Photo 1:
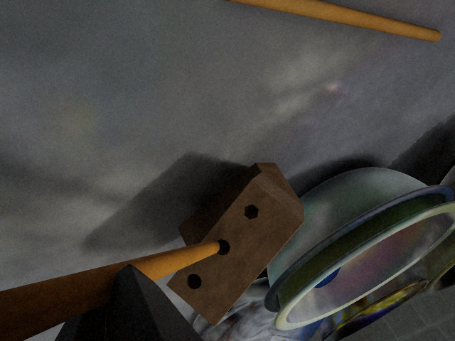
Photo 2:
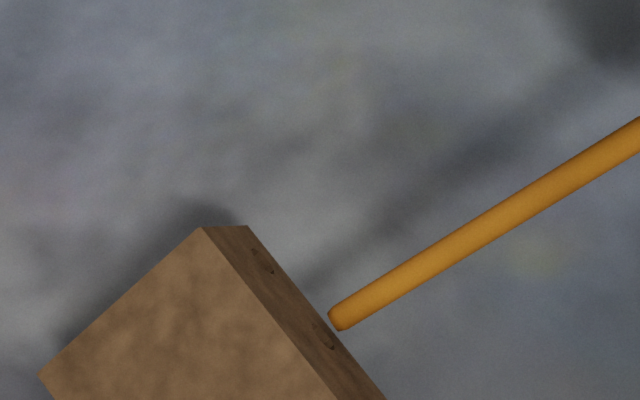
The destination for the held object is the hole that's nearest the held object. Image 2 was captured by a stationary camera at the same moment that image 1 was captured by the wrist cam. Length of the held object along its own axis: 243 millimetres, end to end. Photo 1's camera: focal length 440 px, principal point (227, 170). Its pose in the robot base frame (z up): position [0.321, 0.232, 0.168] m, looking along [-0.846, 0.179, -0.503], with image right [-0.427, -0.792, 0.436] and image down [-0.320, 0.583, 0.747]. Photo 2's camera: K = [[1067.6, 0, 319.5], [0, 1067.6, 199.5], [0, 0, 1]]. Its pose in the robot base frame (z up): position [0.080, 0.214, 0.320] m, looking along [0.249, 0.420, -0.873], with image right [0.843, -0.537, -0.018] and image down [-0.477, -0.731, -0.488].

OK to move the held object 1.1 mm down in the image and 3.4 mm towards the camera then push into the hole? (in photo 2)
Not yet. Swing the held object's back end 8.6° up in the image and 4.9° towards the camera, pivoting on its leading end. Then make that move, and guide it straight in.
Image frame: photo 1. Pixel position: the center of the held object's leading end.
(213, 246)
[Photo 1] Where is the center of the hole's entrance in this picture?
(222, 247)
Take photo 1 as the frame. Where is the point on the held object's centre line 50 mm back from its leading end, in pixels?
(188, 255)
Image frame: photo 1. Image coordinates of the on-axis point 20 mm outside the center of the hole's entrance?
(213, 258)
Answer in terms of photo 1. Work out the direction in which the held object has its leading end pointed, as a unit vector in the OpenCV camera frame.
[0.16, 0.11, 0.98]
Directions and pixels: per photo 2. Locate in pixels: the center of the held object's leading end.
(333, 322)
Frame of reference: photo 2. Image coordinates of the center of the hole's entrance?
(323, 336)
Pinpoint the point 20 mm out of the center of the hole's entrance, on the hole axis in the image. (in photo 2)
(387, 282)
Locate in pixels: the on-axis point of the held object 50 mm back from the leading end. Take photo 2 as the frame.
(515, 210)
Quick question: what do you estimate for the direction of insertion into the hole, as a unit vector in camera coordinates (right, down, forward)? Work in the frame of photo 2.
[-0.74, 0.65, 0.19]
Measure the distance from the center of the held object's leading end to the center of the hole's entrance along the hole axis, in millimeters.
3.2 mm
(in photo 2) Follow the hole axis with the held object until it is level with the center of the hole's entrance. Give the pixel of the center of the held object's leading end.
(323, 330)
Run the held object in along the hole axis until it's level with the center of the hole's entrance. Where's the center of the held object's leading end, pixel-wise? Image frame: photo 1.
(215, 245)
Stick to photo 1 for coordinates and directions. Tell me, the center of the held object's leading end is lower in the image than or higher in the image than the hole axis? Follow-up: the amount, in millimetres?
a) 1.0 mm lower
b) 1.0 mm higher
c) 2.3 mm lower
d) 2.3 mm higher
b
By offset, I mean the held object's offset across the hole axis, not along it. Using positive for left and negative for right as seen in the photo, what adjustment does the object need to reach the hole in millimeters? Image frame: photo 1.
-3.5 mm
